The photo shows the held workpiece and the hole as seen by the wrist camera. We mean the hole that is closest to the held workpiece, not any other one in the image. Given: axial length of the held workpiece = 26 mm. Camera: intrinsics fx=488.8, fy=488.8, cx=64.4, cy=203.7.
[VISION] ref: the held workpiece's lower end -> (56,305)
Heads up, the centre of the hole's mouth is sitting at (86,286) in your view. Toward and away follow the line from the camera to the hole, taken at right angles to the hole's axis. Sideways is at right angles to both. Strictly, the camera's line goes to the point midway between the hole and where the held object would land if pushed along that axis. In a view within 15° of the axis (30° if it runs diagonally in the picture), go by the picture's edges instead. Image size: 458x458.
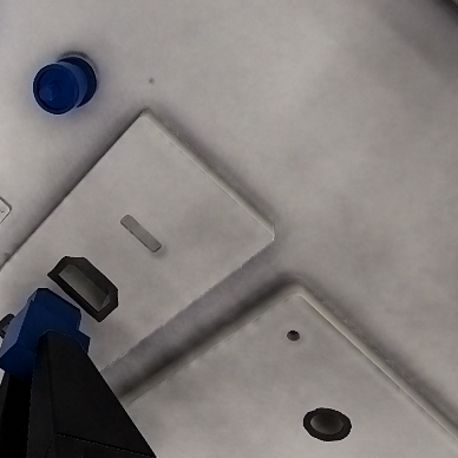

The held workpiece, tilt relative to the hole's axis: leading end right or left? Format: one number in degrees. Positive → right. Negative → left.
-13
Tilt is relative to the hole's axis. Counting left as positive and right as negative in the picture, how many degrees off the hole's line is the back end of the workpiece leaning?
-13°
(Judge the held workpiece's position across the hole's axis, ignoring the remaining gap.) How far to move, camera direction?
3.9 mm toward the camera.
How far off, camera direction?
3.9 mm too far from the camera.
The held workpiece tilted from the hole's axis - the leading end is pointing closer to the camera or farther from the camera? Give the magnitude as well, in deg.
4° closer
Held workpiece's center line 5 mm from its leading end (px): (53,317)
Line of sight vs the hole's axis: 36°
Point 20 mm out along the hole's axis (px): (65,320)
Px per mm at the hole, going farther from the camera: 2.5
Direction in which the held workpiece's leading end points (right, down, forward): [0.18, -0.51, 0.84]
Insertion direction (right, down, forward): [0.34, -0.36, 0.87]
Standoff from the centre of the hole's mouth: 11.9 mm
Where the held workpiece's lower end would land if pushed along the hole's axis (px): (69,286)
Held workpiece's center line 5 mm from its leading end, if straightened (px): (50,314)
